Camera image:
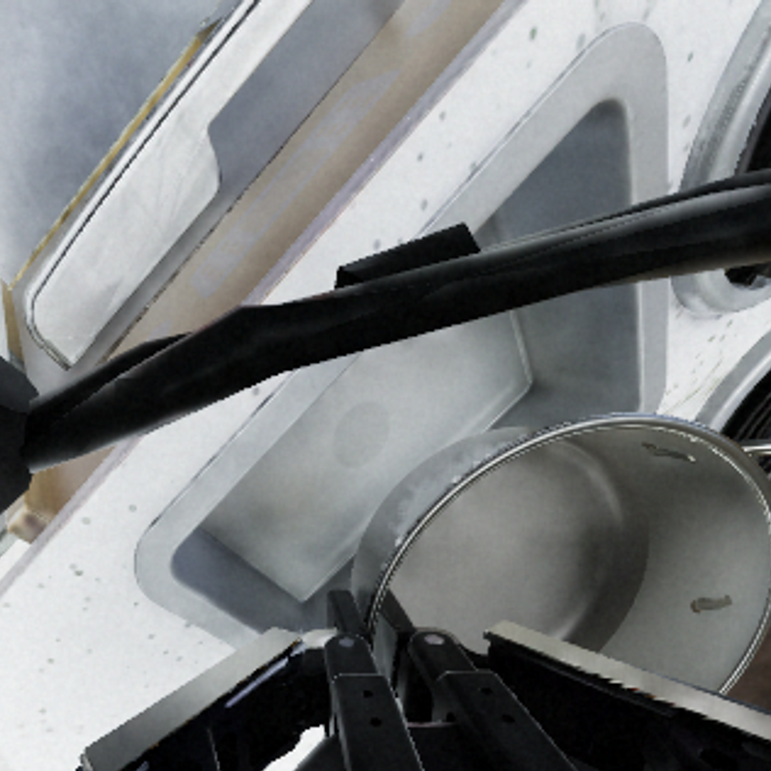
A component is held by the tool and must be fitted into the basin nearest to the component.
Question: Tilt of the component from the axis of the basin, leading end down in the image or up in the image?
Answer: down
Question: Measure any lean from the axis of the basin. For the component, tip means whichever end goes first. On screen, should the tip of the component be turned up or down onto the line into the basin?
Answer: up
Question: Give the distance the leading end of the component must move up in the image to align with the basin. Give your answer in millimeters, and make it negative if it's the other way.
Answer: 18.2
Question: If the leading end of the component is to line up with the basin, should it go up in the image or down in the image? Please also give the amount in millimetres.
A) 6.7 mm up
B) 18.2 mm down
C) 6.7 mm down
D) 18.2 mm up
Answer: D
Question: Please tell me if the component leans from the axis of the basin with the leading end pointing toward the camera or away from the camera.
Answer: away
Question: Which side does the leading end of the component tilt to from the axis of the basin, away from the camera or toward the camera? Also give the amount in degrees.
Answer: away, 27 degrees
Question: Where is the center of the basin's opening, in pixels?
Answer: (435, 484)
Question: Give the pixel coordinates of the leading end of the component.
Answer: (482, 574)
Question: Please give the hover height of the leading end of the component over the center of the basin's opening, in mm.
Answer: 51.4 mm
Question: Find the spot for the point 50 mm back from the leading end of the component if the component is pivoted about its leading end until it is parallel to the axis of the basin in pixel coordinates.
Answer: (578, 653)
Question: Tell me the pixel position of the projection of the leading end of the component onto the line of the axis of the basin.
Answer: (512, 539)
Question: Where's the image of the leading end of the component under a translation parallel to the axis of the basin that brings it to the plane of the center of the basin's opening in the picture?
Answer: (411, 516)
